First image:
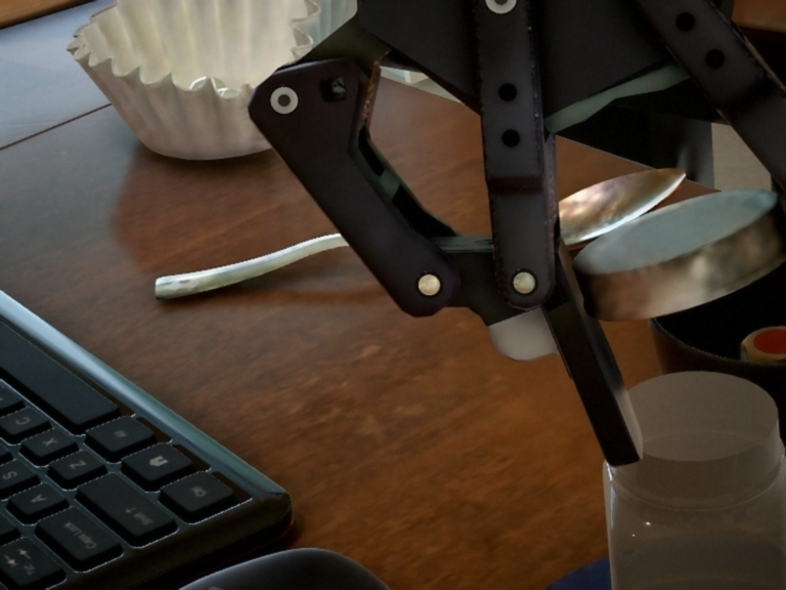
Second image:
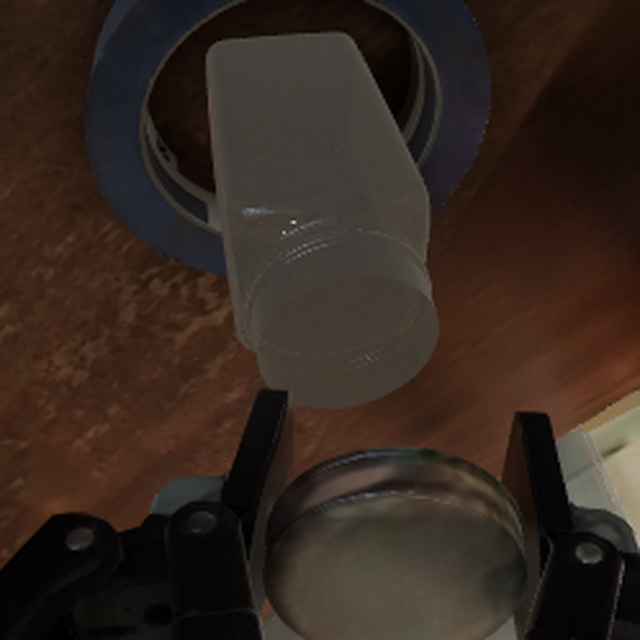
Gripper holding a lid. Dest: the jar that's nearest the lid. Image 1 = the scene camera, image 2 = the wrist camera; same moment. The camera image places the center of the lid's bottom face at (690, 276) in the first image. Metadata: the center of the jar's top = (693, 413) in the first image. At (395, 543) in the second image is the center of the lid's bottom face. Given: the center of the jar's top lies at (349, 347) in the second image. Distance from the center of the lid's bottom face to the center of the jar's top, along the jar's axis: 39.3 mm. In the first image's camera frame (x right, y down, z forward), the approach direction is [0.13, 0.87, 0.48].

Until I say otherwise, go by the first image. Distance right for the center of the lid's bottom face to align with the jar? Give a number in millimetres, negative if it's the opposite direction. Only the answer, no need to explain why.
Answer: -0.8
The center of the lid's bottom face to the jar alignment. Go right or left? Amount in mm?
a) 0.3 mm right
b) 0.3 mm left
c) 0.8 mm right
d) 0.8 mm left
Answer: d
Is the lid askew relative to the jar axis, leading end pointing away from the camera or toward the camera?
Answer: Toward
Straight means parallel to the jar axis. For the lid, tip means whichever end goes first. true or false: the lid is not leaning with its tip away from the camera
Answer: true
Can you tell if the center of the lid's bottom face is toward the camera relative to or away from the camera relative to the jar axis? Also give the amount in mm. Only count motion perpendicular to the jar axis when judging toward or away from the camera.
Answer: Toward, 8.7 mm
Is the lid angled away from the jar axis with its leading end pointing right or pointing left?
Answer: Right
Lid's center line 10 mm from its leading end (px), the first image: (674, 231)
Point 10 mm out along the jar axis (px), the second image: (360, 385)
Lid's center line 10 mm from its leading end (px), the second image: (395, 586)
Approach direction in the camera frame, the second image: [-0.24, -0.78, 0.57]
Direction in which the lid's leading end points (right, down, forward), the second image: [0.00, -0.63, 0.77]
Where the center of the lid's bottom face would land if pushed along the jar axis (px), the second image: (349, 377)
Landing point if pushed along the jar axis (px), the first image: (698, 435)
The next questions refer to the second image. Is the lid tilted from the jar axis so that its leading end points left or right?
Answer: Right
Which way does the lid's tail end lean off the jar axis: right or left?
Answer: Left
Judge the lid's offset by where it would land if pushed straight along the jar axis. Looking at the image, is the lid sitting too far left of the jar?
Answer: Yes
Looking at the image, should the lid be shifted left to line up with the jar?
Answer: No
